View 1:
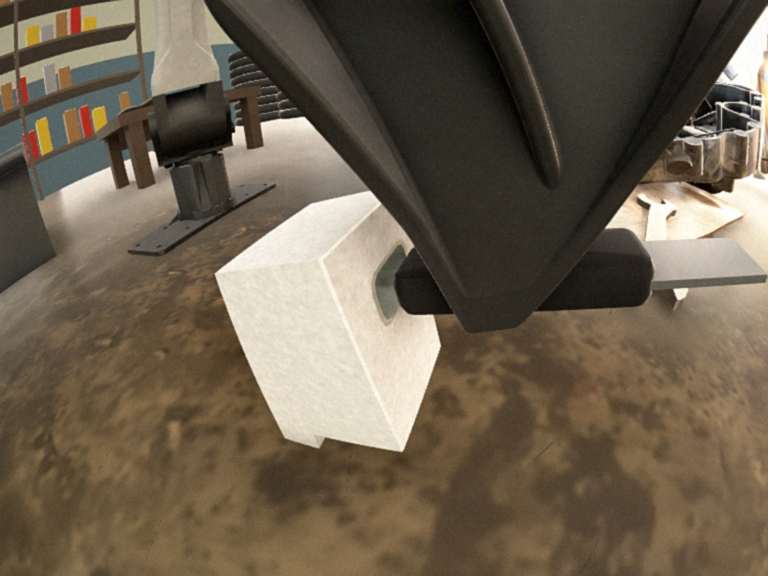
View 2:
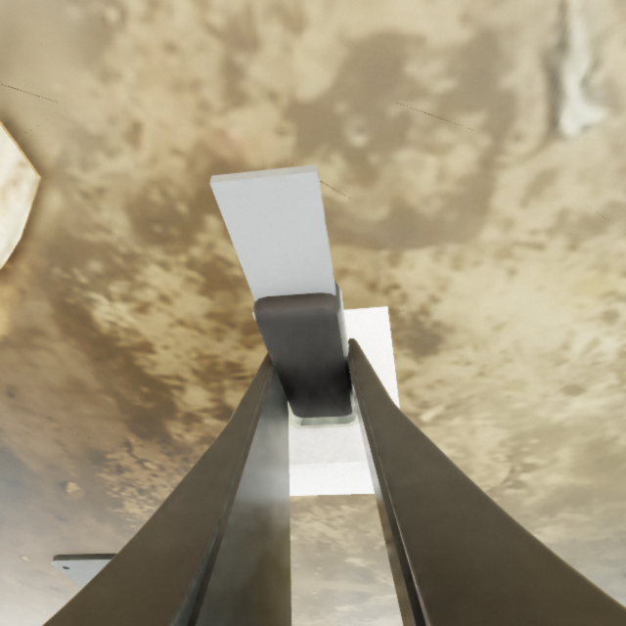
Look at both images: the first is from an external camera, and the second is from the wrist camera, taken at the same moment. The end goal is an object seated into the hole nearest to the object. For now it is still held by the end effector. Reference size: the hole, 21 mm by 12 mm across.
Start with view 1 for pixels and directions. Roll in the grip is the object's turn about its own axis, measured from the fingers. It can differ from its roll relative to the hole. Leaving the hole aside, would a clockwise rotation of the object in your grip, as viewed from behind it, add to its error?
Yes
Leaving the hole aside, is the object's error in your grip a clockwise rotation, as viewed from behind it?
Yes
